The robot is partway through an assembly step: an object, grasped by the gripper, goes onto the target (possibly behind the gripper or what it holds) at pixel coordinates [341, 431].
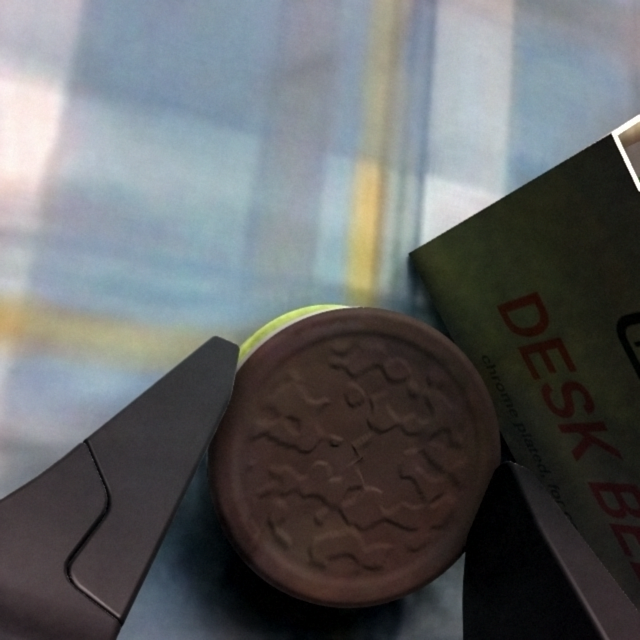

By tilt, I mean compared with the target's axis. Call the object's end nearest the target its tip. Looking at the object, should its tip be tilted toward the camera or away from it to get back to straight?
toward
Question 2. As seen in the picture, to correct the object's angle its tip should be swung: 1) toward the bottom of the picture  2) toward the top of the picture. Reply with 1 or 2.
1
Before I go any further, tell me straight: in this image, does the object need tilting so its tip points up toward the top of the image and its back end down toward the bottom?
No
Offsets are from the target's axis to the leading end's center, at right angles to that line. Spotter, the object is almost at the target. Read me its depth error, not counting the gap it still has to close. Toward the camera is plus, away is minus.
+3.1 mm
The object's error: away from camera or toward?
Toward the camera.
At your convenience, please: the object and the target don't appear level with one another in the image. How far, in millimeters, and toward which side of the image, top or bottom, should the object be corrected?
Toward the top, 3.0 mm
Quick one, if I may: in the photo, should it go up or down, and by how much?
Up, 3.0 mm
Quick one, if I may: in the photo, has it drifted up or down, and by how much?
Down, 3.0 mm
